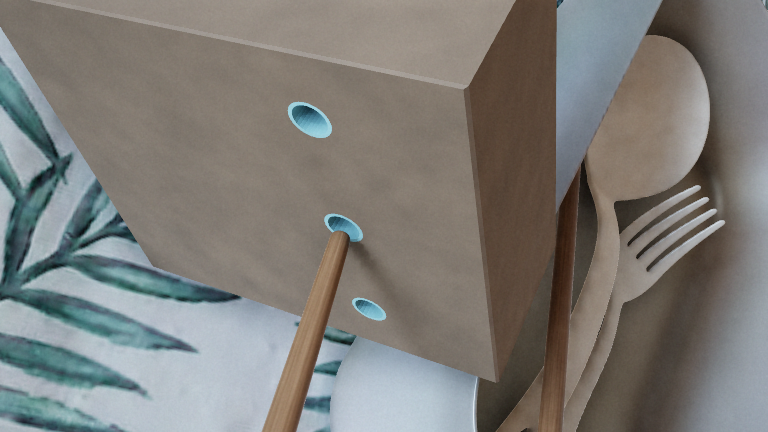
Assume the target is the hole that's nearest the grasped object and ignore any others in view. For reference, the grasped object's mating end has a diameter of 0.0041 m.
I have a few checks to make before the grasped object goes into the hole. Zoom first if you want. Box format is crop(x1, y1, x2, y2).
crop(240, 190, 390, 340)
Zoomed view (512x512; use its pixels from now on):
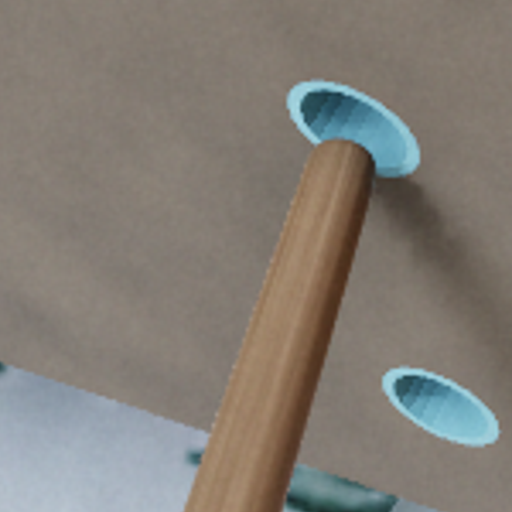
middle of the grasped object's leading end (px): (347, 151)
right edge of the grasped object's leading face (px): (380, 164)
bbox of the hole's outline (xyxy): [299, 89, 407, 168]
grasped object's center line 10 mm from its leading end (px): (297, 307)
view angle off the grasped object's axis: 53 deg
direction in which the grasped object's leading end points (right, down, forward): [0.21, -0.75, 0.62]
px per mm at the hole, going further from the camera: 9.4
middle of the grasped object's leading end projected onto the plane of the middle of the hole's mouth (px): (356, 135)
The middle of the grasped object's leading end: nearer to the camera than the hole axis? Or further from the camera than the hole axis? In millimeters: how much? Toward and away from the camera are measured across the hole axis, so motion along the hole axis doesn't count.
further, 0.4 mm
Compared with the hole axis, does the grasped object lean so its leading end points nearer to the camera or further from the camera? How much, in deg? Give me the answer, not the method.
further, 9 deg
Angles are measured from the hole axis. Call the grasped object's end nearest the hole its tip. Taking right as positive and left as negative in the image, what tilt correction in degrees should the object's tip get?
10°
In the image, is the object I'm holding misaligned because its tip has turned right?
No
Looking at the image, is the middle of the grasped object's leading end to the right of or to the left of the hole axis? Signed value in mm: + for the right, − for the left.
0.3
